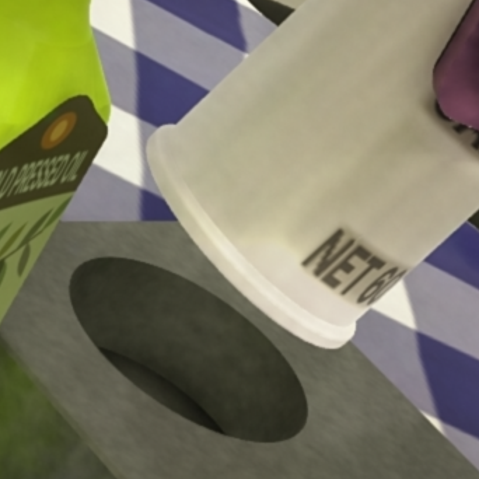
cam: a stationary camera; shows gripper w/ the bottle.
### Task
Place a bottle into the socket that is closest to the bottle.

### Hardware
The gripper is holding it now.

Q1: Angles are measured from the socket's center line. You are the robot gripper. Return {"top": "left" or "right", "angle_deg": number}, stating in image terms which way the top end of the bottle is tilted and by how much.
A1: {"top": "right", "angle_deg": 12}

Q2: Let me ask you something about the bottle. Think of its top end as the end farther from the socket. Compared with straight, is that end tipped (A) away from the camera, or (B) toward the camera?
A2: A

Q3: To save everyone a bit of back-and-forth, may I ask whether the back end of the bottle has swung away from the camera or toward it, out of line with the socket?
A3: Away
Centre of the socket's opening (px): [190, 346]
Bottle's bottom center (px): [247, 240]
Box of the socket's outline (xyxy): [69, 257, 307, 442]
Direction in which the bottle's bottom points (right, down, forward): [-0.68, 0.61, 0.41]
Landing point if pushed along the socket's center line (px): [179, 341]
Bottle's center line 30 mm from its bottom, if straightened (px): [354, 83]
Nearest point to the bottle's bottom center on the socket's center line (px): [259, 246]
